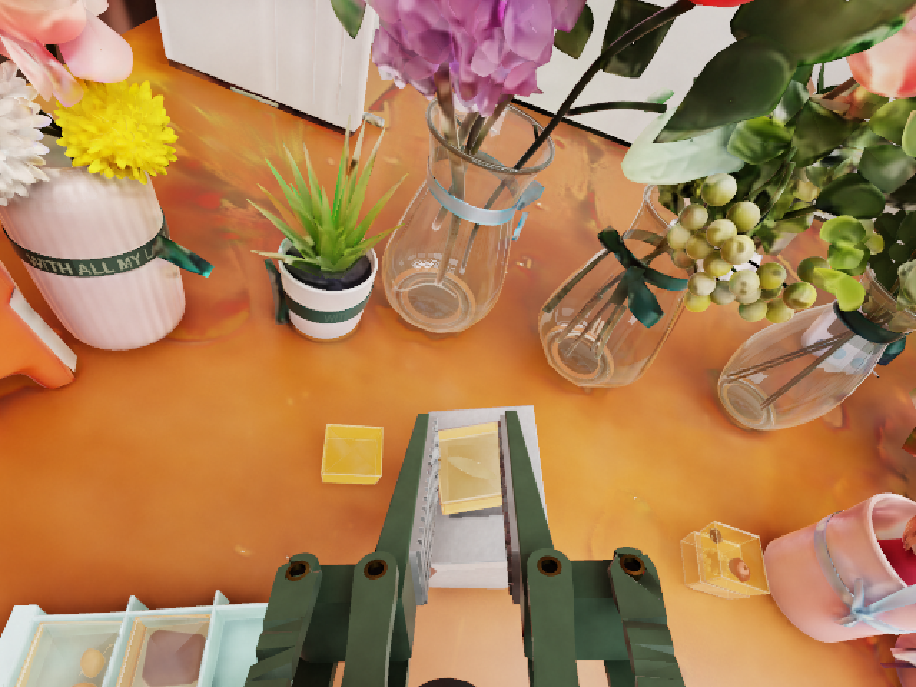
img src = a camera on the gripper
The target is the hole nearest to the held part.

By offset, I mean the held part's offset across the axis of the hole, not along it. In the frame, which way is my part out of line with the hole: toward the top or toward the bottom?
top
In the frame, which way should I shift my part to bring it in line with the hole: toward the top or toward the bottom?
bottom
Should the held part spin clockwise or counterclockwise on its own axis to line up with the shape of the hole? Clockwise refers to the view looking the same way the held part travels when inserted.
clockwise
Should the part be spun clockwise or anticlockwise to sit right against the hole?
clockwise
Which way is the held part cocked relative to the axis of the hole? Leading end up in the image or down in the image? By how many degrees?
down, 1.1 degrees
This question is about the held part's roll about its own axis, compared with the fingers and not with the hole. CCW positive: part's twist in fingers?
+7.7°
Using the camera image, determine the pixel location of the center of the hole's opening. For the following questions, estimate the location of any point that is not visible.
(482, 475)
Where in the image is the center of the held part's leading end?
(472, 471)
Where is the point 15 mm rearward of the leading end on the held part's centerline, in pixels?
(470, 461)
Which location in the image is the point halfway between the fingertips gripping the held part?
(468, 440)
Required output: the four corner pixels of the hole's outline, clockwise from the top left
(445, 439), (515, 435), (523, 514), (447, 518)
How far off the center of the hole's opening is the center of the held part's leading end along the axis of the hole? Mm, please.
Can't tell exactly when looking along the axis: roughly 0 to 15 mm. A side view would help.
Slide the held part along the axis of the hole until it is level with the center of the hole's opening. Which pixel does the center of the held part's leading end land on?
(472, 472)
